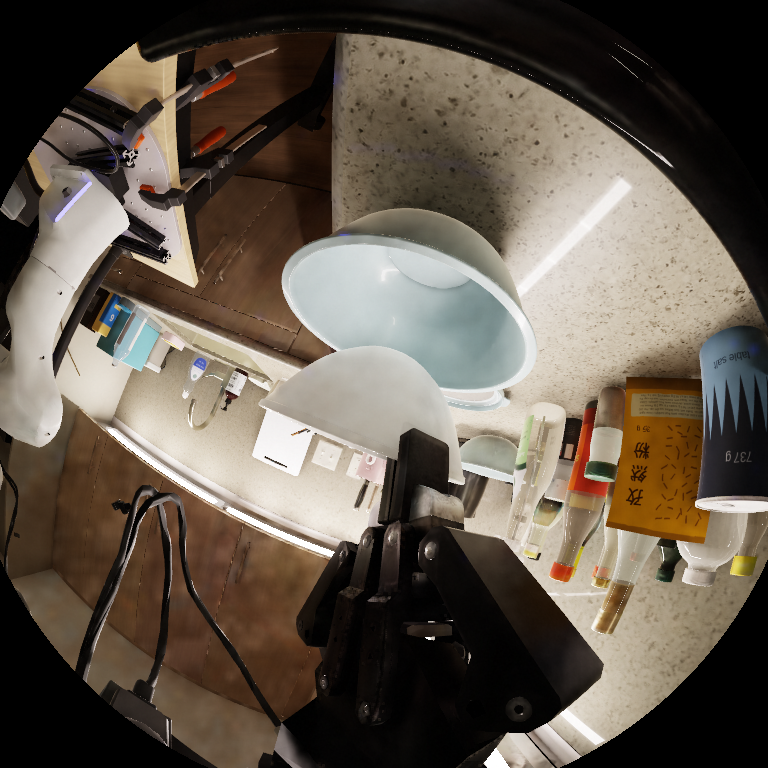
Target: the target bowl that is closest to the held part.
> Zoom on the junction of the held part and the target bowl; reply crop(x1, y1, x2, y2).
crop(200, 130, 620, 550)
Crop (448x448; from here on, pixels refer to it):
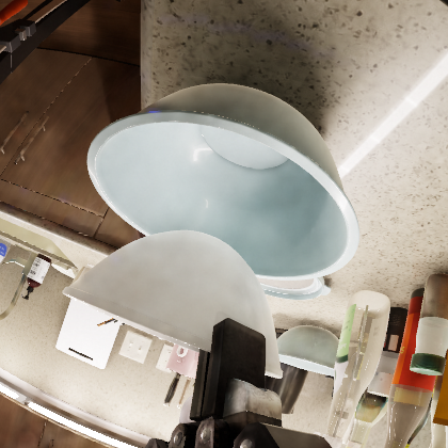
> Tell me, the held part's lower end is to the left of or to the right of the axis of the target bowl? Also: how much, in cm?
right, 0.06 cm
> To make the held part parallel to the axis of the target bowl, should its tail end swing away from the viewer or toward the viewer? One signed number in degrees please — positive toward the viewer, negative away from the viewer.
1
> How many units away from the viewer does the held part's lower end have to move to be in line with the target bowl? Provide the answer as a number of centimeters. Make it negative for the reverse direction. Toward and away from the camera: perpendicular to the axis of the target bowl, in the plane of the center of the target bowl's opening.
0.98
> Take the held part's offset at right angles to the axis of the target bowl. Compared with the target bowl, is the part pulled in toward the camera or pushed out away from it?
Pulled in
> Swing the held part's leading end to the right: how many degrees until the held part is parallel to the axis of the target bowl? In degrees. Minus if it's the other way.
0
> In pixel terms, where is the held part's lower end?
[207, 243]
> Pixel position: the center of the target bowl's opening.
[215, 219]
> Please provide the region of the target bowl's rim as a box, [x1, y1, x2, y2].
[97, 122, 346, 274]
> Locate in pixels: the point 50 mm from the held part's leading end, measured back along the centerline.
[176, 321]
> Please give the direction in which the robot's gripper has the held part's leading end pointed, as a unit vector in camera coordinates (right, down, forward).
[0.35, -0.90, 0.26]
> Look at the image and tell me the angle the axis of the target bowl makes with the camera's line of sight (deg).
64°
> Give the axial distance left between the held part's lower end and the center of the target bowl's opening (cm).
2.22 cm
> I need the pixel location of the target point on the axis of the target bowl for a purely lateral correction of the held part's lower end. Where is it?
[204, 248]
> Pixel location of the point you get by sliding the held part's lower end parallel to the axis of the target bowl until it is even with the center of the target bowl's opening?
[218, 213]
